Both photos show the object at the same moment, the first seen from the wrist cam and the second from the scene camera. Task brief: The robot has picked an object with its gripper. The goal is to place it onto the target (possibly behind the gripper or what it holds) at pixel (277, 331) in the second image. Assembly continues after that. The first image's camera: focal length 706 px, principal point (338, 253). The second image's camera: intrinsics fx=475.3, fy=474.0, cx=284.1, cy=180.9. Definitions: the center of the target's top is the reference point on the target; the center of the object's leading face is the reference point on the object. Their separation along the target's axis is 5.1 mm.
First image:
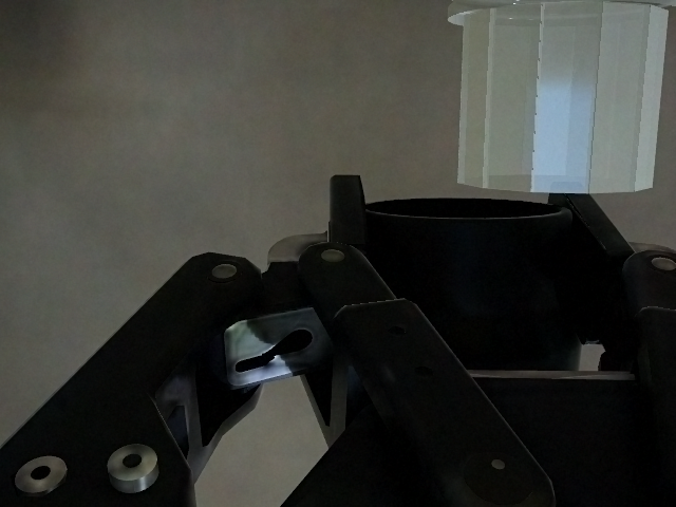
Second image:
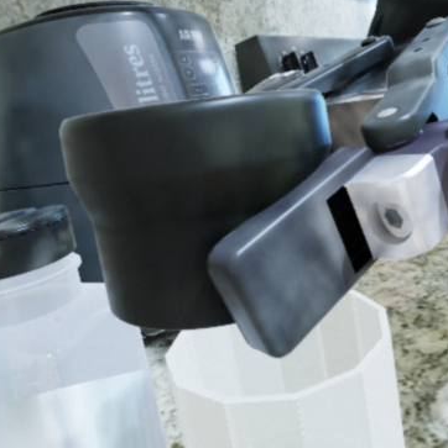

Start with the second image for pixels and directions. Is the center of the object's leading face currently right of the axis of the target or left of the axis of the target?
Left
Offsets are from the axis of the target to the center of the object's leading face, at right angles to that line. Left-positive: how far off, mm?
9.0 mm
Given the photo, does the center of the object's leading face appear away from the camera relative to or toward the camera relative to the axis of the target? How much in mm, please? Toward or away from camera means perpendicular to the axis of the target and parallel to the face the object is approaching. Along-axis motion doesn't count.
Away, 18.3 mm
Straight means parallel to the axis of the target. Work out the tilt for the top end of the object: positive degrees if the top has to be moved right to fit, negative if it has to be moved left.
-2°
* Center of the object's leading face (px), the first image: (460, 206)
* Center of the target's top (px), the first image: (550, 183)
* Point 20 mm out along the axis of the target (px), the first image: (544, 270)
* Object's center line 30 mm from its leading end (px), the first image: (457, 337)
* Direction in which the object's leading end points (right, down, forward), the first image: [-0.01, -0.99, -0.17]
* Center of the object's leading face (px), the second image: (222, 280)
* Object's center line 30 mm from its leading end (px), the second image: (201, 145)
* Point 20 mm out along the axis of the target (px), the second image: (259, 228)
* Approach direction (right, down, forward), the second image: [0.16, 0.97, 0.17]
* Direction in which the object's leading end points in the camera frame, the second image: [0.12, 0.98, 0.16]
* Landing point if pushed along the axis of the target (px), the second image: (226, 302)
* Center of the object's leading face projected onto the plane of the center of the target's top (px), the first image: (461, 183)
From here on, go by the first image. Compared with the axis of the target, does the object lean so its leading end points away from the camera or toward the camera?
Away
